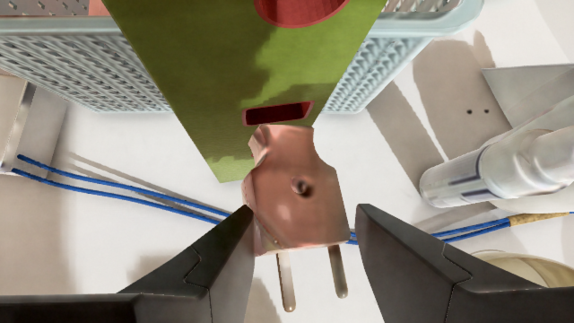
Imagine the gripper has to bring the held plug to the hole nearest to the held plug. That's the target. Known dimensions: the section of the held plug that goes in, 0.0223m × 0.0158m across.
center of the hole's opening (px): (277, 114)
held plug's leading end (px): (279, 132)
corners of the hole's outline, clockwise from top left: (245, 109), (312, 101), (303, 118), (246, 125)
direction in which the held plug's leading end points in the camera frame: [-0.17, -0.92, 0.36]
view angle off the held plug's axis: 64 degrees
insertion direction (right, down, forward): [-0.18, -0.97, 0.19]
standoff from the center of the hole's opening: 0.007 m
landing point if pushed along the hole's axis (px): (276, 114)
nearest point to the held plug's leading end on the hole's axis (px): (280, 132)
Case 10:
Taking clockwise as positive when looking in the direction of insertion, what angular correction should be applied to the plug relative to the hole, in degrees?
-16°
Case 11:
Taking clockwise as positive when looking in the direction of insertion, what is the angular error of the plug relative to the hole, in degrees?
16°
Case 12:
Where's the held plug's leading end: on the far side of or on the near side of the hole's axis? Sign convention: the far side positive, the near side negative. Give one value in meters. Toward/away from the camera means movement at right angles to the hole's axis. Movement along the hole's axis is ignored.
0.000
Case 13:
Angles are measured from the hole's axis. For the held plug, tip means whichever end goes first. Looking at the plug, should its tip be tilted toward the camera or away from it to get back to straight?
toward
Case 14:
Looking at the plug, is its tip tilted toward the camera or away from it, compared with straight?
away
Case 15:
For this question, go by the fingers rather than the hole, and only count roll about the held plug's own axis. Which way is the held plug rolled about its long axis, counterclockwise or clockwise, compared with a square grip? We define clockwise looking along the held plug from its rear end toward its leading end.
clockwise
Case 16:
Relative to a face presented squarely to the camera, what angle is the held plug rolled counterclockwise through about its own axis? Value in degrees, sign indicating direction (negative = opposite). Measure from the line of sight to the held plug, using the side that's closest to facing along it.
-24
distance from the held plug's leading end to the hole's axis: 0.000 m
